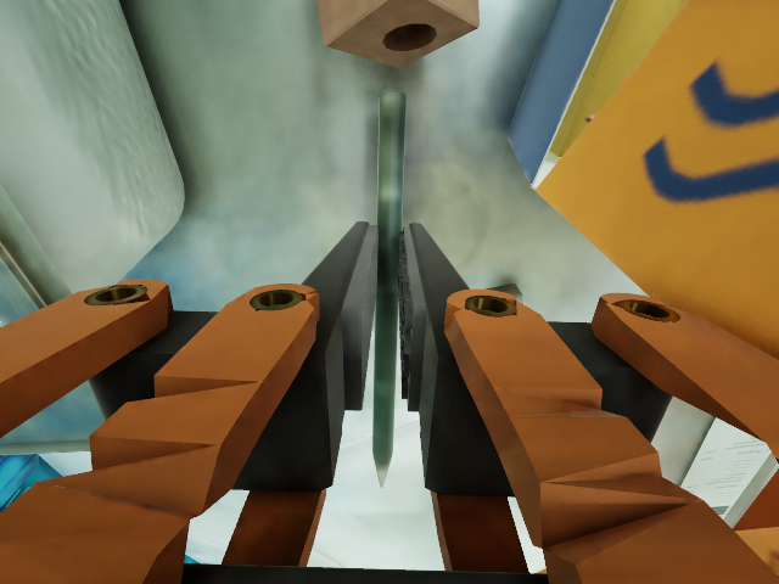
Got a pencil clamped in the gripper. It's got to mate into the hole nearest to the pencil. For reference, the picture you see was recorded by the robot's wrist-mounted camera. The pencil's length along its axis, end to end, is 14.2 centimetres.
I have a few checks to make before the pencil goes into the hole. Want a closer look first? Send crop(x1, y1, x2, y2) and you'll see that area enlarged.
crop(260, 0, 530, 270)
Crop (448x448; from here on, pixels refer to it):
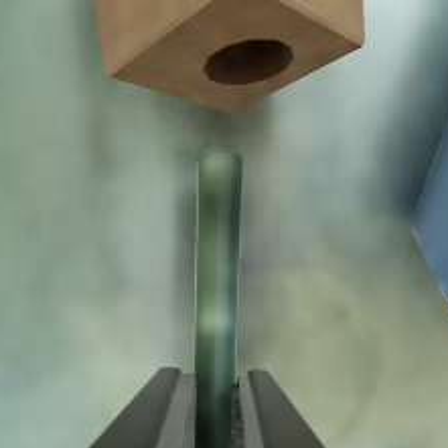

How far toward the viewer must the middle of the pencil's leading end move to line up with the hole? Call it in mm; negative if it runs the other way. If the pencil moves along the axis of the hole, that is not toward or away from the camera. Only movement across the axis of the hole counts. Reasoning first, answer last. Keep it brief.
Leading end at (220, 154), hole at (248, 63)
Gap along the axis ≈ 5.6 mm
Pushed straight in, it lands at (217, 119)
Its miss has a component of 50.2 px away from the viewer
Scale that way ≈ 2.67 px/mm
Offset = 50.2 / 2.67 = 18.8 mm
Answer: 18.8

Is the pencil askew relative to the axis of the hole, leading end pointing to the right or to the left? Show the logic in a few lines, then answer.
Leading end at (220, 154)
50 mm back along its center line: (212, 428)
If it were straight, that would be at (247, 426)
The difference has a component of 34.4 px to the left
At about 4.92 px/mm, that's 34.4 / 4.92 = 7.0 mm
Its rear end leans asin(7.0 / 50) = 8° that way, so its leading end points to the right
Answer: Right

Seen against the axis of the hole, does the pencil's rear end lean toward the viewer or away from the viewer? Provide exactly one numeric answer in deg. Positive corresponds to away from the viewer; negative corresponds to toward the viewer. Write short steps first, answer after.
If it were straight, the pencil would be seen about 74° from end-on
It's seen about 72° from end-on
Its rear end leans 74 - 72 = 2° toward the viewer, so its leading end points away from the viewer
Answer: -2

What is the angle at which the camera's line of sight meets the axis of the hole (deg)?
67

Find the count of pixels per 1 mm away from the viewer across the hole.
3.4

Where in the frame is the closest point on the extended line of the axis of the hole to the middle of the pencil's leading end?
(252, 107)
